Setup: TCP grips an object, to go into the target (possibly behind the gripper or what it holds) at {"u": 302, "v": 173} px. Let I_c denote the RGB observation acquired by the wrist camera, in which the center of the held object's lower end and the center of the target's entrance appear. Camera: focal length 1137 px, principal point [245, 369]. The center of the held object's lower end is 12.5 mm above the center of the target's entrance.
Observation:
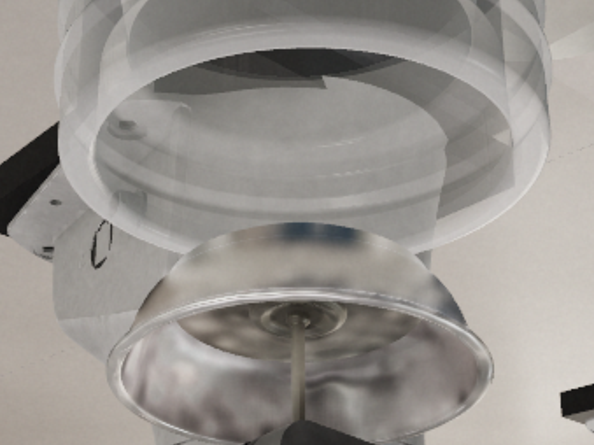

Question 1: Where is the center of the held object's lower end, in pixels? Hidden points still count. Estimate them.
[298, 280]
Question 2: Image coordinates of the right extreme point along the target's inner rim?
[513, 170]
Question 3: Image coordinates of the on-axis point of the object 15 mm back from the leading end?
[298, 386]
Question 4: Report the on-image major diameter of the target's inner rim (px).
420 px
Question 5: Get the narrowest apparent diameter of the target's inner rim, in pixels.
207 px
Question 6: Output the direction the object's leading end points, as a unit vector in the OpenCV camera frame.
[0.02, -0.91, 0.42]
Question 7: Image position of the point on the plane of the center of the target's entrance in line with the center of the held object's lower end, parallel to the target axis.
[297, 193]
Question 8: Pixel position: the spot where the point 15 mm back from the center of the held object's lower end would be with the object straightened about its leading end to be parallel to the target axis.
[298, 391]
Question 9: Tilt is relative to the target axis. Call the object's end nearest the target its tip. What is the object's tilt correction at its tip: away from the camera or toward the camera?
The tip needs 6° toward the camera.
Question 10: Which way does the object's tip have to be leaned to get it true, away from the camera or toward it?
Toward
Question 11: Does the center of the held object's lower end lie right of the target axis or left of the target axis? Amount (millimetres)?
left, 0.6 mm
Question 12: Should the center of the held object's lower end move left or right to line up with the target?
right
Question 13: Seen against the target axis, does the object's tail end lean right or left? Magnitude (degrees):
0 deg
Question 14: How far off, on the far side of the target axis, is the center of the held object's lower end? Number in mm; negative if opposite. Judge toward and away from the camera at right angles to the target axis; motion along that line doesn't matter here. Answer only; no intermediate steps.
5.2
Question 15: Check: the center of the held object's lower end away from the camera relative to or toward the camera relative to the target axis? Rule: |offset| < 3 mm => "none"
away
